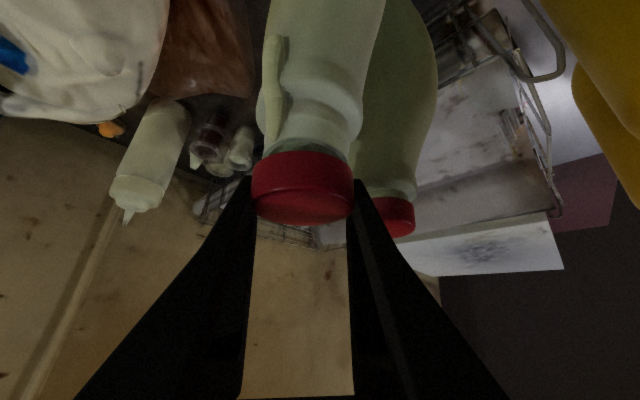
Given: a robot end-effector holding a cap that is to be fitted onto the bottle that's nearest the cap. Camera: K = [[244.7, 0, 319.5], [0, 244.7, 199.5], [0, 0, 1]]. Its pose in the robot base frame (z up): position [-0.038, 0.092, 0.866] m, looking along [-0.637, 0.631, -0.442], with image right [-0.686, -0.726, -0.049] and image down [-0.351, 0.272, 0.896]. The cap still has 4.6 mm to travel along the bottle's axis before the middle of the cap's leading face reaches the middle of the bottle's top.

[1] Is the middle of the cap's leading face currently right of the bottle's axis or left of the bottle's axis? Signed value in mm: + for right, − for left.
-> 0.3
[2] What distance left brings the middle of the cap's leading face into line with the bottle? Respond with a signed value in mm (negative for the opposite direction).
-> 0.3
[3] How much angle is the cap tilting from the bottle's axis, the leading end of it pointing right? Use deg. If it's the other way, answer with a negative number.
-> -3
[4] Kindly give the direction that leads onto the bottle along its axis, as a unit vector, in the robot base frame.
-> [0.00, 0.00, -1.00]
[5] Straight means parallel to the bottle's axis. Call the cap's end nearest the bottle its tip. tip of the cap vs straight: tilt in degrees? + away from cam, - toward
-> -3°
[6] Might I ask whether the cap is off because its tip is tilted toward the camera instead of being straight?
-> Yes
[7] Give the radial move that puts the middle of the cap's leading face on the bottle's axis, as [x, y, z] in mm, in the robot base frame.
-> [1.4, -1.2, 0.0]
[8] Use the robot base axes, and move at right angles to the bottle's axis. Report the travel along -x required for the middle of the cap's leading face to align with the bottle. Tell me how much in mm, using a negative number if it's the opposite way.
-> -1.4
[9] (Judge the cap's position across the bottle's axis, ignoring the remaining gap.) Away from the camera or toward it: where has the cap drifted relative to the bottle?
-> Away from it
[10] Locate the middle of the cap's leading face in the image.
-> (303, 178)
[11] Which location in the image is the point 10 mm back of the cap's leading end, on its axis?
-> (302, 202)
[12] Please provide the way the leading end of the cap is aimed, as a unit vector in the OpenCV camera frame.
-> [0.00, -0.92, 0.39]
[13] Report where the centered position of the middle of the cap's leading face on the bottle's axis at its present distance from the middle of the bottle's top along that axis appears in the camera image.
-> (302, 176)
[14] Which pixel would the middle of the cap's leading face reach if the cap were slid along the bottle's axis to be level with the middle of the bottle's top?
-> (304, 168)
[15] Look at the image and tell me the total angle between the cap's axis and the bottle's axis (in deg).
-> 4
